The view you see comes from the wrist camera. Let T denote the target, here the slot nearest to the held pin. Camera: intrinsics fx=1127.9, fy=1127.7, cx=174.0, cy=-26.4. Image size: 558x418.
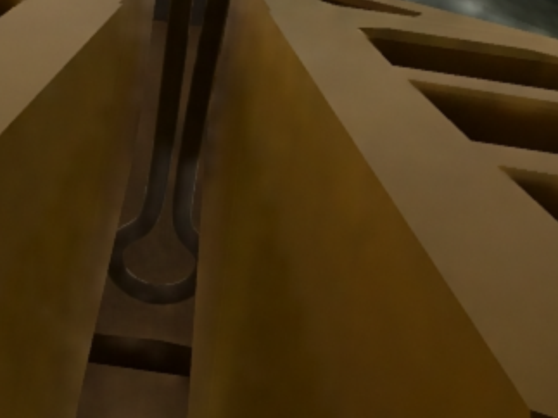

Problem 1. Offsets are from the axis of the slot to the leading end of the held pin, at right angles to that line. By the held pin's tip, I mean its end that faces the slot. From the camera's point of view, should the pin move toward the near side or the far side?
Toward the near side.
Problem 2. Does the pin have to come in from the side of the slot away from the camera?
Yes
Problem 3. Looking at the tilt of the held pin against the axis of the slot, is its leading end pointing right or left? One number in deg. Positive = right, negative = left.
-1
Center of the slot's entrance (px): [141, 353]
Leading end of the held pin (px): [152, 301]
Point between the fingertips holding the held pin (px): [189, 65]
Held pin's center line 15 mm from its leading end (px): [176, 143]
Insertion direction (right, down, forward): [-0.11, 0.88, 0.47]
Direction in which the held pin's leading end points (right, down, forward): [-0.12, 0.87, 0.47]
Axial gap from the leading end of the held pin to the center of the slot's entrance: 2.6 mm
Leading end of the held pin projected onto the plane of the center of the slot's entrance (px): [149, 326]
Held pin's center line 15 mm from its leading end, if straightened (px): [174, 142]
